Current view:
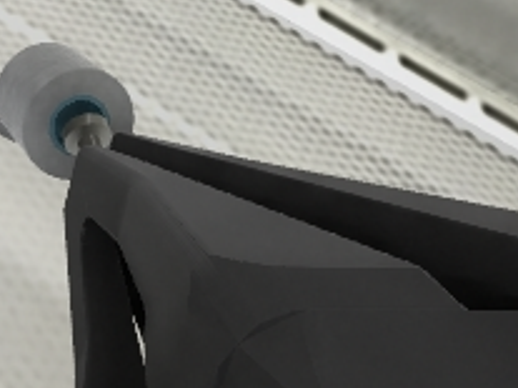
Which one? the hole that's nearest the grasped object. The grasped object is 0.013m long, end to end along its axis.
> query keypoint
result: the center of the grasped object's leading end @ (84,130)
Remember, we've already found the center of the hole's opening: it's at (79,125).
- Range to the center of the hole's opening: 14.8 cm
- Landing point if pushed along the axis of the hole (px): (80,126)
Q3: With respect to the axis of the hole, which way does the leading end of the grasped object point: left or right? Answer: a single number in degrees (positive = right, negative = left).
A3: 3
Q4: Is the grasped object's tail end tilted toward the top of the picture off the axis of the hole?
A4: No
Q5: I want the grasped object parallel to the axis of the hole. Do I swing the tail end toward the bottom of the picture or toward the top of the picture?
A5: Up
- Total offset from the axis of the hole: 0.3 mm
